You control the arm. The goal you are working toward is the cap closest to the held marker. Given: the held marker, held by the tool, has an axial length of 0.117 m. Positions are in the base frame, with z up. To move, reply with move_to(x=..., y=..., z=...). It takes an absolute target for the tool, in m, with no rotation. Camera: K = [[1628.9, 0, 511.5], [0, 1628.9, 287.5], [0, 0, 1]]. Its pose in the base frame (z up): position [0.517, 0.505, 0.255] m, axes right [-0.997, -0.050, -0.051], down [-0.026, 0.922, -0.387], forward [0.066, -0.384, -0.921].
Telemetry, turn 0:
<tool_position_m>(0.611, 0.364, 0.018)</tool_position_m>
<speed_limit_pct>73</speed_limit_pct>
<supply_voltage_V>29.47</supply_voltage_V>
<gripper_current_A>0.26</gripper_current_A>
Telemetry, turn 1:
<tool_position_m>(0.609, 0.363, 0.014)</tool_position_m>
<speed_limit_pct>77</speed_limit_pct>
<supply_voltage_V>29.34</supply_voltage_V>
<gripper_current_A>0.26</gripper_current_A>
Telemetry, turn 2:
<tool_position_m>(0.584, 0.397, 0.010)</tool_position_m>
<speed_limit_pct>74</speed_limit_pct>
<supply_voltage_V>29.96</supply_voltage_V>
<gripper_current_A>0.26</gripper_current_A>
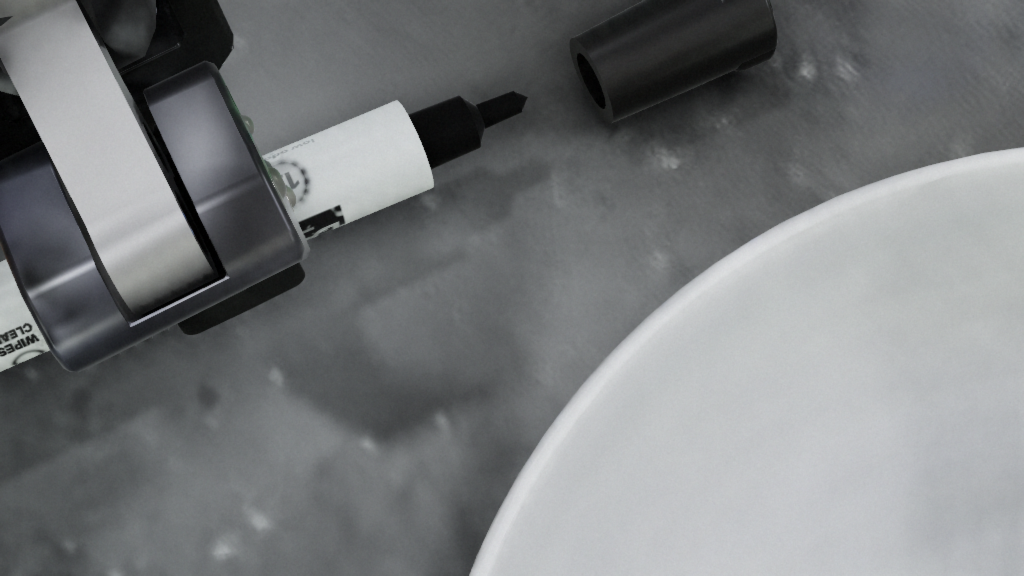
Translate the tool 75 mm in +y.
move_to(x=0.584, y=0.472, z=0.010)
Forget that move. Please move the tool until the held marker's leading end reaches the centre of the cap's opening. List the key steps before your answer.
Now at (0.584, 0.397, 0.010)
Move by (-0.011, -0.006, -0.004)
x: 0.584 - 0.011 = 0.573
y: 0.397 - 0.006 = 0.391
z: 0.010 - 0.004 = 0.006
Final answer: move_to(x=0.573, y=0.391, z=0.006)
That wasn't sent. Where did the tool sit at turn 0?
(0.611, 0.364, 0.018)
